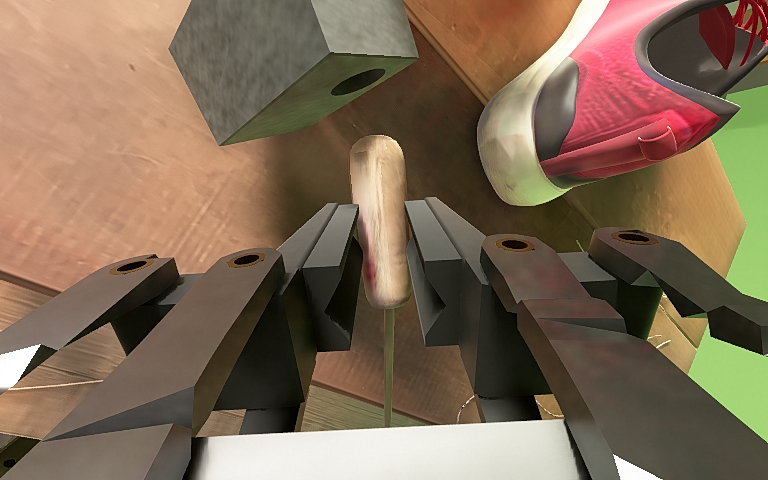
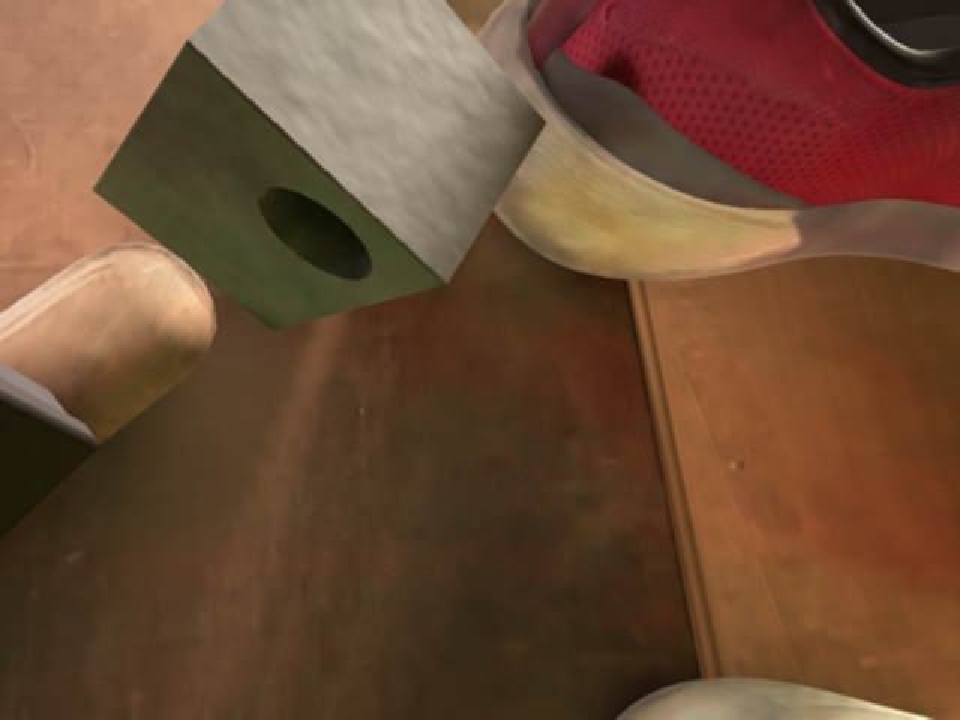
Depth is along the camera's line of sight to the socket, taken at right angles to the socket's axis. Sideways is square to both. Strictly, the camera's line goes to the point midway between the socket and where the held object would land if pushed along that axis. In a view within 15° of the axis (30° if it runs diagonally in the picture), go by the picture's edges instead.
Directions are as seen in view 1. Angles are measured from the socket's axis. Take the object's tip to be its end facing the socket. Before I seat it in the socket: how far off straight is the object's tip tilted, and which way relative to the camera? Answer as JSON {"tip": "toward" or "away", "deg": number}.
{"tip": "away", "deg": 5}

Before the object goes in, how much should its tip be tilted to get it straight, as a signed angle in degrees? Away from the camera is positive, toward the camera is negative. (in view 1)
-5°

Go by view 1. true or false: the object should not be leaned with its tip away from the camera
true

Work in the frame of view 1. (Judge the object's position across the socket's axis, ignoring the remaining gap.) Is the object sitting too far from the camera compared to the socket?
No

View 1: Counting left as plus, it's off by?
1.3 mm

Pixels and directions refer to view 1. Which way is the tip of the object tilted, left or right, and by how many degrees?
Right, 15 degrees
